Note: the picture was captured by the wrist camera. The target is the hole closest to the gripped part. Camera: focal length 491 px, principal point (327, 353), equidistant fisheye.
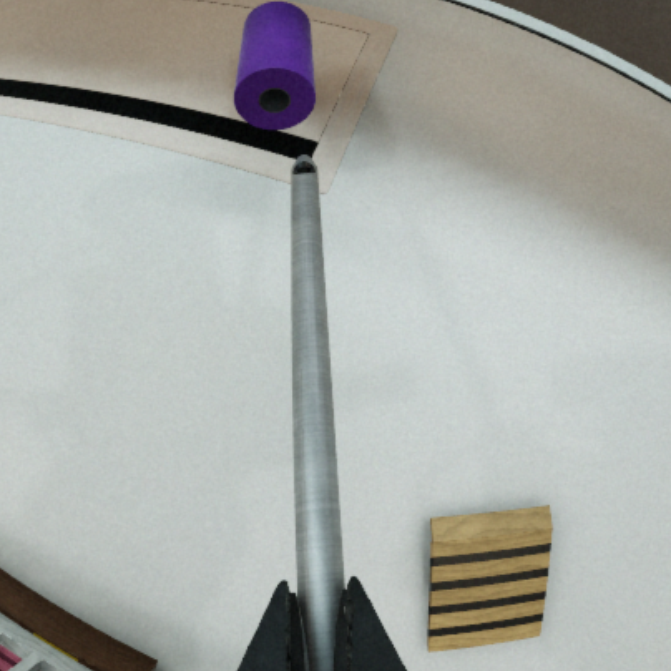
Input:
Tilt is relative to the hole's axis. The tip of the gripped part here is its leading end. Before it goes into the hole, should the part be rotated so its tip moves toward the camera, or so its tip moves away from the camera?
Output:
It should be rotated so its tip moves toward the camera.

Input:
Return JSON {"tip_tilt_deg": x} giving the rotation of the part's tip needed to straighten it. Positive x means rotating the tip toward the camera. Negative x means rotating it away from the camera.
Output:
{"tip_tilt_deg": 11}

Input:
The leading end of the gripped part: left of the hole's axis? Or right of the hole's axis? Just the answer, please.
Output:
right
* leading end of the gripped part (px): (304, 160)
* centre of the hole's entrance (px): (274, 100)
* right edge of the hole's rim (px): (289, 100)
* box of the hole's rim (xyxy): [259, 88, 289, 111]
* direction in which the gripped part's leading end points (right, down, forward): [-0.05, -0.82, 0.57]
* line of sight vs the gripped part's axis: 33°
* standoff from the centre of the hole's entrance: 35 mm
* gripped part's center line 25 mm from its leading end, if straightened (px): (306, 221)
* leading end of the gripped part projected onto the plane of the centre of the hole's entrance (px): (301, 95)
